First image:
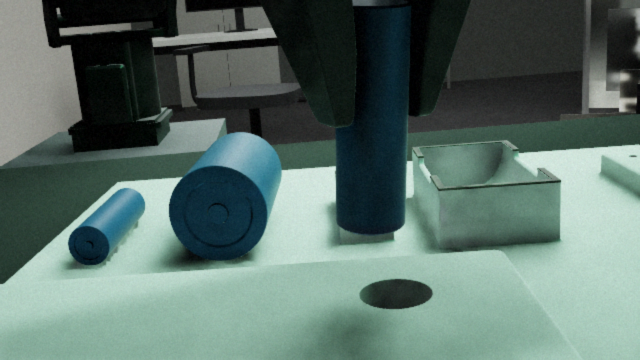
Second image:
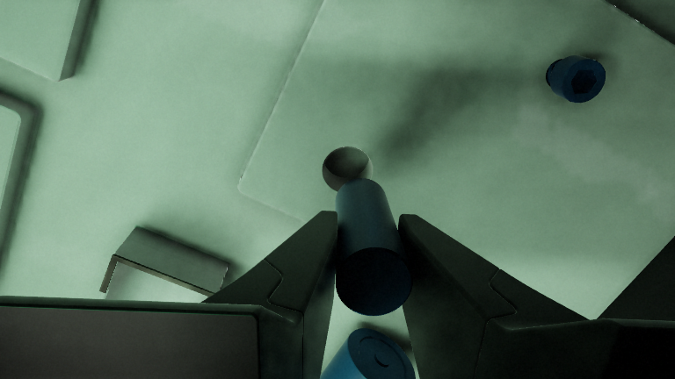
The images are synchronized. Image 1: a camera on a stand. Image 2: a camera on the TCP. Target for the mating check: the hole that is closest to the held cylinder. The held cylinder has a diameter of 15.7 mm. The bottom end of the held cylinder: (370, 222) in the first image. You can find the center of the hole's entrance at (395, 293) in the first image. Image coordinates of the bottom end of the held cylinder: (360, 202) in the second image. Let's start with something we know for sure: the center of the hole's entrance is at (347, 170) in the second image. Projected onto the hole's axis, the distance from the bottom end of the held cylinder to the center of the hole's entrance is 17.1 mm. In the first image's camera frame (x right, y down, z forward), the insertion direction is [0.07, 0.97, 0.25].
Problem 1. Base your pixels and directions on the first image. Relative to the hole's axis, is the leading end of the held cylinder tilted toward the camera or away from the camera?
Away

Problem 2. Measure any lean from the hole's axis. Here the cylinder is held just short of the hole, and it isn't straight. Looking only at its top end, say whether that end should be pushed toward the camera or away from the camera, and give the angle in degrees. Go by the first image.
Away from the camera, 5°

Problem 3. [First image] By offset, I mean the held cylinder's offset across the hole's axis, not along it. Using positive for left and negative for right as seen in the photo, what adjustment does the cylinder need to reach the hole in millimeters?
-4.9 mm

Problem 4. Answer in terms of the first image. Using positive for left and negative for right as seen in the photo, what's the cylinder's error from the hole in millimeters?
+4.9 mm

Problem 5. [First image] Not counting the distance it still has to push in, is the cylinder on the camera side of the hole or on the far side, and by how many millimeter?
On the far side, 1.2 mm.

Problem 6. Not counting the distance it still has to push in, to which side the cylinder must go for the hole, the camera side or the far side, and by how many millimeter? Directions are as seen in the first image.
To the camera side, 1.2 mm.

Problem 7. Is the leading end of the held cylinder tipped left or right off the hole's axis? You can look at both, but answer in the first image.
Left

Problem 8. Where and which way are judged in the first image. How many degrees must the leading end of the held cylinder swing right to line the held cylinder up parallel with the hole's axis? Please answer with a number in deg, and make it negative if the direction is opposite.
4

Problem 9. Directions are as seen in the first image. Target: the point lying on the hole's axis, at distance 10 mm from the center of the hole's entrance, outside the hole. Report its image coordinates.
(393, 252)

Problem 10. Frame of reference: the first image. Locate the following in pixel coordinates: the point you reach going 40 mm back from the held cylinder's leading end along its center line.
(372, 46)

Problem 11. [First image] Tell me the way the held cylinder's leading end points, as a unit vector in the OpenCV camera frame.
[0.02, 0.94, 0.34]

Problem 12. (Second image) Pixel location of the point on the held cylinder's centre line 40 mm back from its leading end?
(371, 263)

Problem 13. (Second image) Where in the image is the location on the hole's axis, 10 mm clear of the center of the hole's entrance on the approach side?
(348, 182)

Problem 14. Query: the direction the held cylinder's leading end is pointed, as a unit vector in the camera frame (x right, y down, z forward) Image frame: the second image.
[-0.01, -0.31, 0.95]

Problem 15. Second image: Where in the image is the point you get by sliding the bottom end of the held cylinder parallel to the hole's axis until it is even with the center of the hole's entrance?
(357, 180)

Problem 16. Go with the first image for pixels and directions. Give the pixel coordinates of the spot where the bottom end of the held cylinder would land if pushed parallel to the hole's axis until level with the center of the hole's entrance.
(374, 291)

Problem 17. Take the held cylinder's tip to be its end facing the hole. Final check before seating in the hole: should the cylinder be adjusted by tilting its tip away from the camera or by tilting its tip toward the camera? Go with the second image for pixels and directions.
It should be adjusted by tilting its tip 6° toward the camera.
